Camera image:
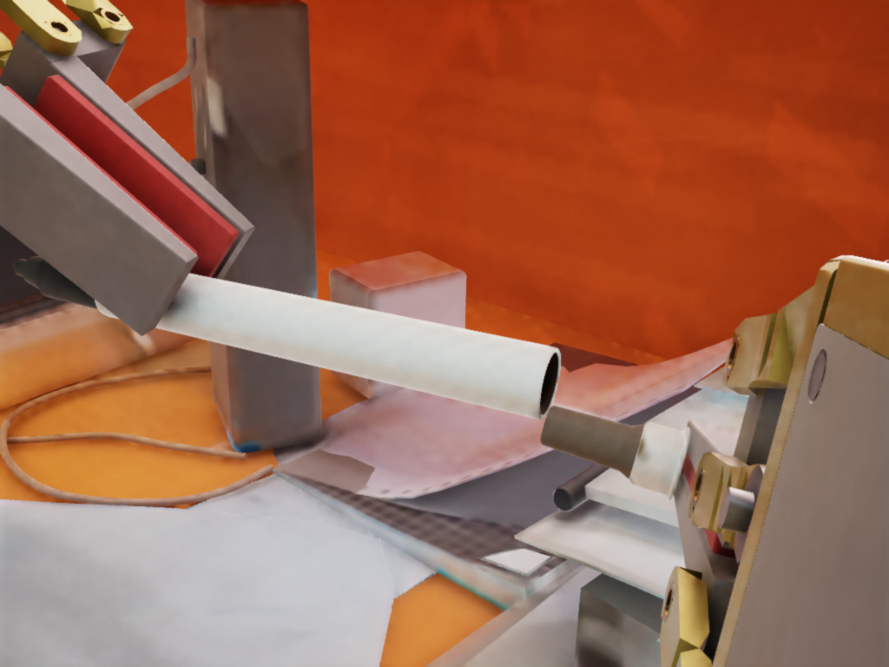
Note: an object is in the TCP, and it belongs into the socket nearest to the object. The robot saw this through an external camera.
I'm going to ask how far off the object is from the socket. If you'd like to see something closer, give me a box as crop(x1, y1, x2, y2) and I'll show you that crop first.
crop(460, 340, 700, 580)
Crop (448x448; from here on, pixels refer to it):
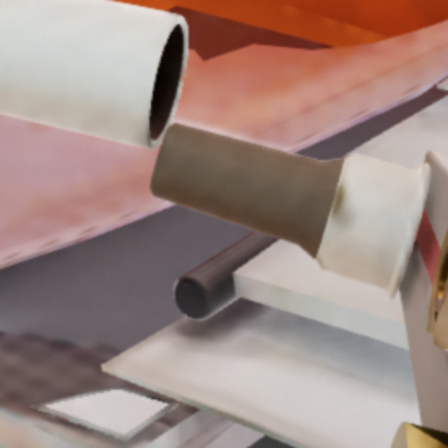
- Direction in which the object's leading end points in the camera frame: [-0.95, -0.28, 0.17]
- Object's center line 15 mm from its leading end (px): (295, 198)
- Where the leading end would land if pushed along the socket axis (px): (147, 155)
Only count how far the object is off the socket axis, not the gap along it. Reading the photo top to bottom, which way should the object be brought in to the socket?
Toward the top
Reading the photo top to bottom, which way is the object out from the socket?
Toward the bottom
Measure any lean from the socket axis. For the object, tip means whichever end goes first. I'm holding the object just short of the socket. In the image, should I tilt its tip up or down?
Down
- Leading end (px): (159, 157)
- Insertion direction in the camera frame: [-0.93, -0.19, 0.32]
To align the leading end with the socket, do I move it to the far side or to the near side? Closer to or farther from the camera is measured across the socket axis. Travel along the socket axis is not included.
Far side
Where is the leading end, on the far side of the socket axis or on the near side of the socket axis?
Near side
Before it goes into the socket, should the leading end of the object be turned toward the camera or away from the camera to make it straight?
away
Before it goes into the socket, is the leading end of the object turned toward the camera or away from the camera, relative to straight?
toward
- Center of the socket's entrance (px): (167, 82)
